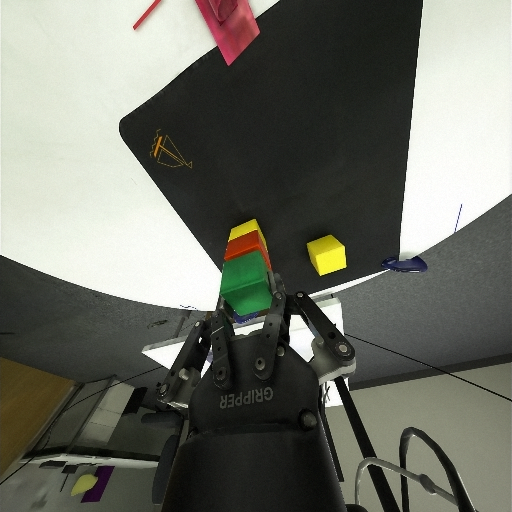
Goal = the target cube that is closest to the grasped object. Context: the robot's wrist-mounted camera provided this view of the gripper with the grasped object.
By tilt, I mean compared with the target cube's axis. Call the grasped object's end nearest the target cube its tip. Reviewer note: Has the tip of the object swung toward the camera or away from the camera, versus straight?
The tip has swung 5.6° toward the camera.
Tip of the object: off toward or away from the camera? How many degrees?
Toward, 5.6°
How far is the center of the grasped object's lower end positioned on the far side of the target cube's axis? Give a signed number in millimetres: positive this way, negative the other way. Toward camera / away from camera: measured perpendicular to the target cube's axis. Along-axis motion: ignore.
2.9
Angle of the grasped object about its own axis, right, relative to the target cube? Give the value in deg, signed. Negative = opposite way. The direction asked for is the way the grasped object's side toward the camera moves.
1.2
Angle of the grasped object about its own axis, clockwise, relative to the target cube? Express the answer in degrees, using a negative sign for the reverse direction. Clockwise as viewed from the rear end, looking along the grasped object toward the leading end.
1.2
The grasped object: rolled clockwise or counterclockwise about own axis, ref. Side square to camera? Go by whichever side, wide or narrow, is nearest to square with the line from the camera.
Counterclockwise
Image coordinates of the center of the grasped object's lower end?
(248, 268)
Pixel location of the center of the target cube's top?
(249, 265)
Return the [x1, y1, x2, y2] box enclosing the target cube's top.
[224, 244, 272, 283]
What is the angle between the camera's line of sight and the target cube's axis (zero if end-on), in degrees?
36.0°
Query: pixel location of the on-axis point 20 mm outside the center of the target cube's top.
(249, 275)
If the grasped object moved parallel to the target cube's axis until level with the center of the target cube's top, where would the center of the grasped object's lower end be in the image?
(248, 267)
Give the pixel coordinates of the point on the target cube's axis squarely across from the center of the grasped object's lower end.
(249, 267)
